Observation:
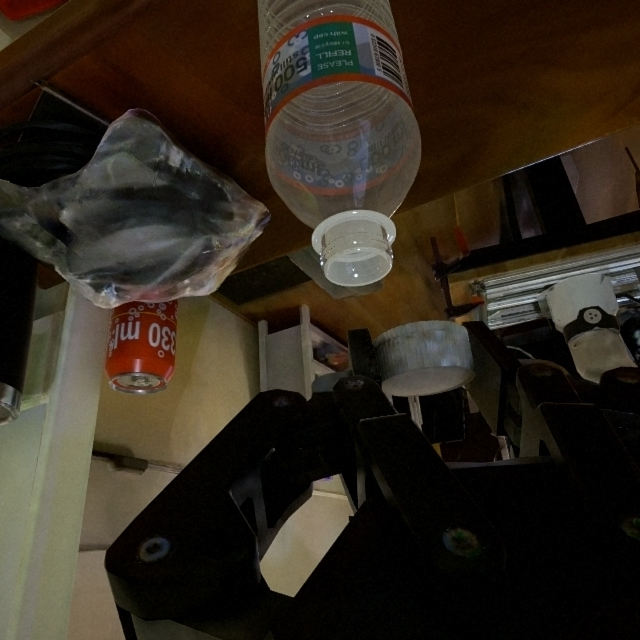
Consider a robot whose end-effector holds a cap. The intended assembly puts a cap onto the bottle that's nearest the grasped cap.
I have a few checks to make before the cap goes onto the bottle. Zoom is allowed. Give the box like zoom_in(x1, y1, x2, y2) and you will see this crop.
zoom_in(300, 170, 570, 440)
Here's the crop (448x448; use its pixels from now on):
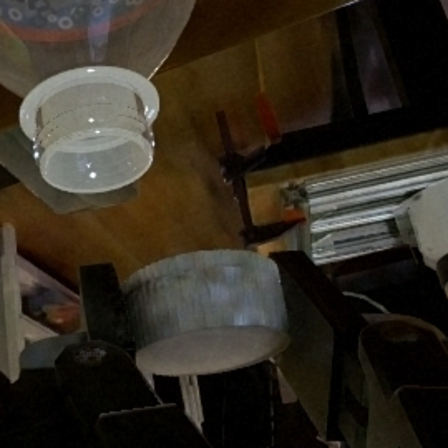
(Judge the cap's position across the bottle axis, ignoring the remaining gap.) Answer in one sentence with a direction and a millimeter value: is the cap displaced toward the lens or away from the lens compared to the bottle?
It is displaced 6.8 mm toward the lens.
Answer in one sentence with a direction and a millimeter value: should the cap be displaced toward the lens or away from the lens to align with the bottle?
It should be displaced 6.8 mm away from the lens.
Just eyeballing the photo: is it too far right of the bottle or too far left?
It's too far right.
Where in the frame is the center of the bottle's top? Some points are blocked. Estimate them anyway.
(96, 165)
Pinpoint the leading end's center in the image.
(197, 281)
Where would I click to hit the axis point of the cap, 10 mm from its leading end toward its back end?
(206, 330)
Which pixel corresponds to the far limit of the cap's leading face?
(198, 308)
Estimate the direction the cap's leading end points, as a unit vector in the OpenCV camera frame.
[-0.08, -0.90, 0.43]
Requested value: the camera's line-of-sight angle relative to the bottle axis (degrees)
59
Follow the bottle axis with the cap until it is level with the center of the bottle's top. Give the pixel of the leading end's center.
(170, 135)
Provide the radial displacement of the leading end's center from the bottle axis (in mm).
18.0
